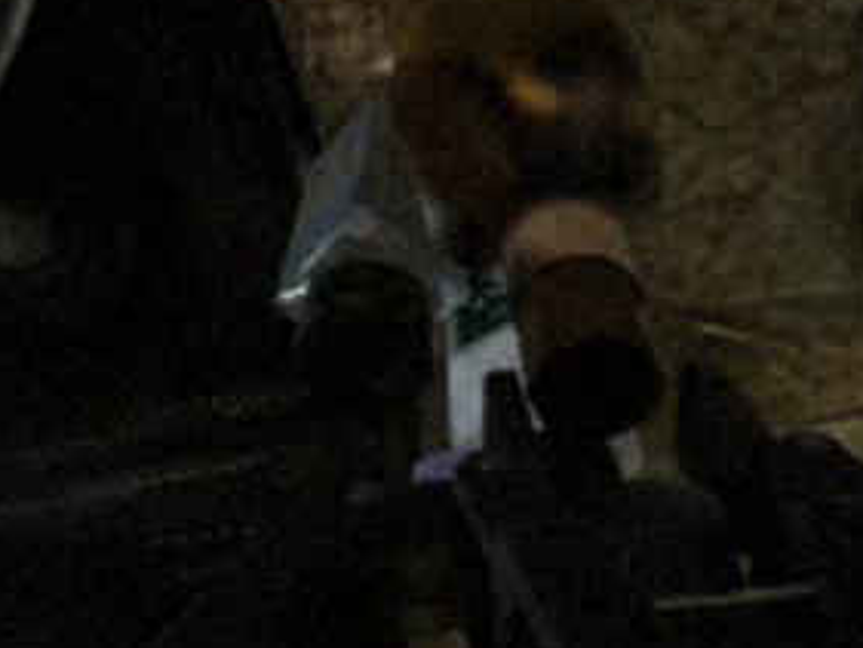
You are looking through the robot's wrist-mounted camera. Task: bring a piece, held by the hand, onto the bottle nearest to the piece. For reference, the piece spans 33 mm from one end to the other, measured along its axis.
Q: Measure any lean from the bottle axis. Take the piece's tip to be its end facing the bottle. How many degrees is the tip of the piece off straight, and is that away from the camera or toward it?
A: 4°, toward the camera

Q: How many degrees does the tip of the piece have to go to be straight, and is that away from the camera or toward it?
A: 4°, away from the camera

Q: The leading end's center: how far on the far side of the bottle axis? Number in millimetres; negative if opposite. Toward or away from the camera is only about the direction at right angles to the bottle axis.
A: 10.3

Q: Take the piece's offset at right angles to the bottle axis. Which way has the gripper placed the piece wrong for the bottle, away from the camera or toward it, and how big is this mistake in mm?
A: Away from the camera, 10.3 mm.

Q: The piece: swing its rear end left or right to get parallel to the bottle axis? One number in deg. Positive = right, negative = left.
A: 0

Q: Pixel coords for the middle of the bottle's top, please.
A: [598, 391]

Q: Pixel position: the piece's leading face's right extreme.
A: [723, 511]

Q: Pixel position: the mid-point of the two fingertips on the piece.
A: [597, 407]

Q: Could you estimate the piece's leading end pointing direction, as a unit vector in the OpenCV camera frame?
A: [0.02, -0.60, 0.80]

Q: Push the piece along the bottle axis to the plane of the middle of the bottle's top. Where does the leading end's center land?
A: [609, 432]

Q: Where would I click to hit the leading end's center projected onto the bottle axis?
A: [621, 493]
